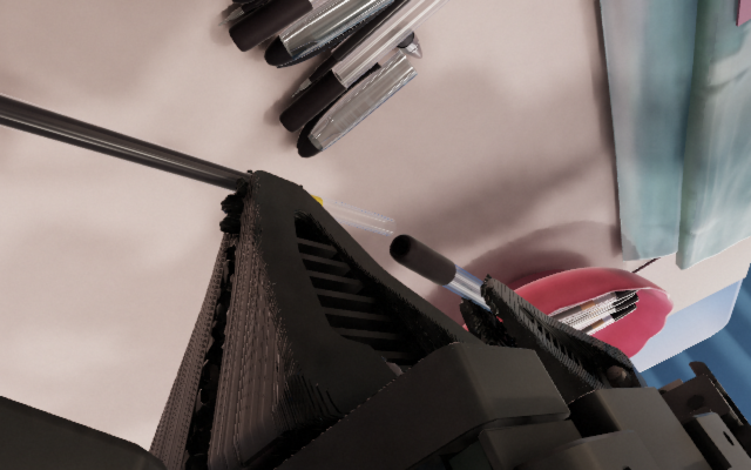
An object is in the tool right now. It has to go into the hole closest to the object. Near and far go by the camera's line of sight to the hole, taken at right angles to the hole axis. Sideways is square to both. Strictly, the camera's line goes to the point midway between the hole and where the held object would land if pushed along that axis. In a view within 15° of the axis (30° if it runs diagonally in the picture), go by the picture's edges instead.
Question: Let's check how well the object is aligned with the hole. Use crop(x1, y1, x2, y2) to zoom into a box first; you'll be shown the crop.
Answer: crop(320, 160, 440, 280)
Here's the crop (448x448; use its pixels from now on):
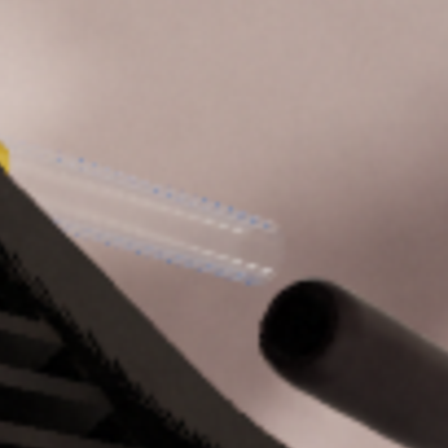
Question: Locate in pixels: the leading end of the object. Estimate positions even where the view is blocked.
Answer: [260, 252]
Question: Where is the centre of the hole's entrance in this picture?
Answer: [299, 325]
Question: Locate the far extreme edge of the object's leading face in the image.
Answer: [238, 240]
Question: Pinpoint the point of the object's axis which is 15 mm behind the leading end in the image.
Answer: [138, 215]
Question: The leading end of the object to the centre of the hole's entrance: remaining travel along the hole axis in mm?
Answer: 2 mm
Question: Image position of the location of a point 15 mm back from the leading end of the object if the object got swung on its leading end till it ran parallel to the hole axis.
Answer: [148, 182]
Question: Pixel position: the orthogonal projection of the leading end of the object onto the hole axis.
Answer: [282, 314]
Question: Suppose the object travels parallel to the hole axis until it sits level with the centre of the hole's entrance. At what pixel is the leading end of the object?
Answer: [277, 263]
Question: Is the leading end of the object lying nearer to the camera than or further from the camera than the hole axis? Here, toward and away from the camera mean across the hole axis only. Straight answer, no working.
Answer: further
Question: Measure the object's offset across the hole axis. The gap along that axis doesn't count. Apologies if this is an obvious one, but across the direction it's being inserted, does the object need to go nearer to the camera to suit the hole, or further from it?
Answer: nearer
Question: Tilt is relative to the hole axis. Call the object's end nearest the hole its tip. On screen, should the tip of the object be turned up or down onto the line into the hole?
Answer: down
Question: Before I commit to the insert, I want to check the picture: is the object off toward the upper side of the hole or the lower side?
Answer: It's off toward the upper side in the picture.
